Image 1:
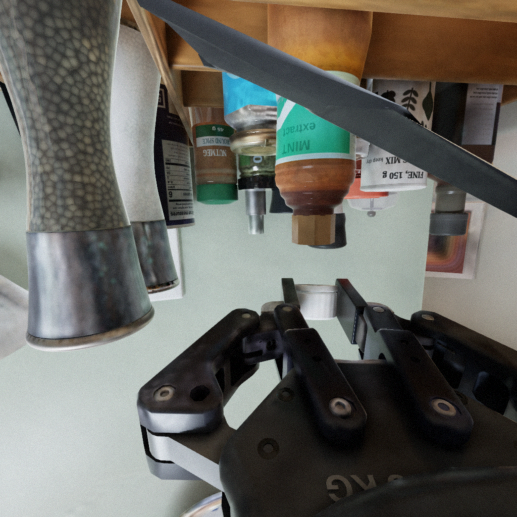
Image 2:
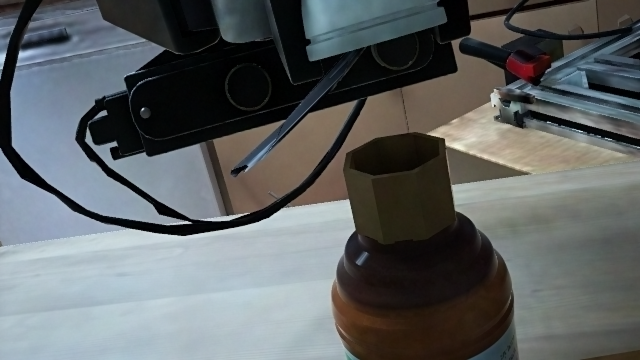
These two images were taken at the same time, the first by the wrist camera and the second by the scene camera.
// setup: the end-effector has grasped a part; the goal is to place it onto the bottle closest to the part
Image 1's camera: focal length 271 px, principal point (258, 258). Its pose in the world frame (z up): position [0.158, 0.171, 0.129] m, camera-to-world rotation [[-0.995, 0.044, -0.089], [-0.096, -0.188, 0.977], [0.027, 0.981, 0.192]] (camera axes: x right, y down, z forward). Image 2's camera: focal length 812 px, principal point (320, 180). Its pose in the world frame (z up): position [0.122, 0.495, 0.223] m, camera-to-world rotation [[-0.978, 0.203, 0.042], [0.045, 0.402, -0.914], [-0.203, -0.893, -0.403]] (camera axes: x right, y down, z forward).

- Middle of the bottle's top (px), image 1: (313, 242)
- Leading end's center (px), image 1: (312, 284)
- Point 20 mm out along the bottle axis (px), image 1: (312, 275)
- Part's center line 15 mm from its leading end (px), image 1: (312, 309)
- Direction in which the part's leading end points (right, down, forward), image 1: [0.02, -1.00, 0.07]
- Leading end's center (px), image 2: (377, 42)
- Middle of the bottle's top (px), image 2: (394, 154)
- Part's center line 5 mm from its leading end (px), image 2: (371, 18)
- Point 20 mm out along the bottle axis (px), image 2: (379, 70)
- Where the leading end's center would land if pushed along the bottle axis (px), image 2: (398, 156)
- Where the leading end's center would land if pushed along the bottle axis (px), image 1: (313, 241)
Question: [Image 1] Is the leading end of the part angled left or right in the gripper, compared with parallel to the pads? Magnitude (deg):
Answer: 0°
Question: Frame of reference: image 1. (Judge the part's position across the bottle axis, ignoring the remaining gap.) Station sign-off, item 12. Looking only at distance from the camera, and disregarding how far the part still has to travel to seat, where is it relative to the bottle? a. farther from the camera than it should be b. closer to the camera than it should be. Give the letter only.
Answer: a
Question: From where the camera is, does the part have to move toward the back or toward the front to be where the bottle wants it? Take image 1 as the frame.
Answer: front
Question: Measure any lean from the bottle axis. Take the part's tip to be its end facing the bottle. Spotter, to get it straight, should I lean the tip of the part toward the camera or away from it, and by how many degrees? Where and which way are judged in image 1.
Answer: Toward the camera, 15°
